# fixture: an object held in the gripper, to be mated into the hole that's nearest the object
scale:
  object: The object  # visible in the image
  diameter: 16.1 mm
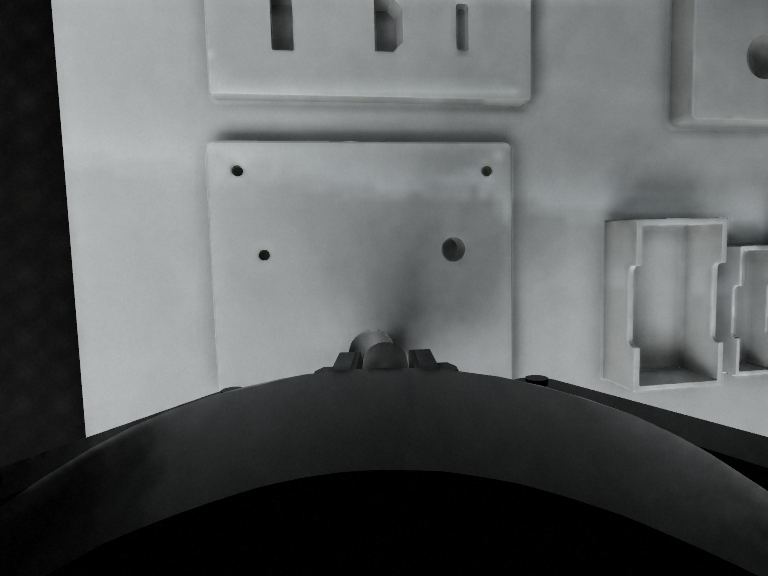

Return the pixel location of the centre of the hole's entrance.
(372, 353)
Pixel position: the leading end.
(385, 363)
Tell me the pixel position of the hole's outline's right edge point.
(395, 352)
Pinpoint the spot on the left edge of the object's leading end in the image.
(363, 362)
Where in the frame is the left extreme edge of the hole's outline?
(349, 353)
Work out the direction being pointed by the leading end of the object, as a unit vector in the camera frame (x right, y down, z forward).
[0.00, -0.16, 0.99]
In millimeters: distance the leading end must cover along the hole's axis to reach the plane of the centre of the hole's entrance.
Unclear from nearly end-on: roughly 0 to 18 mm. A side view would settle it.
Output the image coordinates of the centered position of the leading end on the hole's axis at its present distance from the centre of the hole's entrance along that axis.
(374, 356)
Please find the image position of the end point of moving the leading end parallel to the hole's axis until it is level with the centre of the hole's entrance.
(382, 359)
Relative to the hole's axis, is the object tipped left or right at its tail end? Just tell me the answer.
left
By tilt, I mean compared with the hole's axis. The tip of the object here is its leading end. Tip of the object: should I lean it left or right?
Left.
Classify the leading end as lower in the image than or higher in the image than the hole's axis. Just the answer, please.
lower
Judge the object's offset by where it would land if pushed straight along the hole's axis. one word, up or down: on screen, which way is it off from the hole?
down
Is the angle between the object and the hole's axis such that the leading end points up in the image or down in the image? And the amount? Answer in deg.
up, 5°
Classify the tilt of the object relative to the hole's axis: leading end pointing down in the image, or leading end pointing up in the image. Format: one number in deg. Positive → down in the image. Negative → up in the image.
-5
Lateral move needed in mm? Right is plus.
-3.9 mm
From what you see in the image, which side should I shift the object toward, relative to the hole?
The left
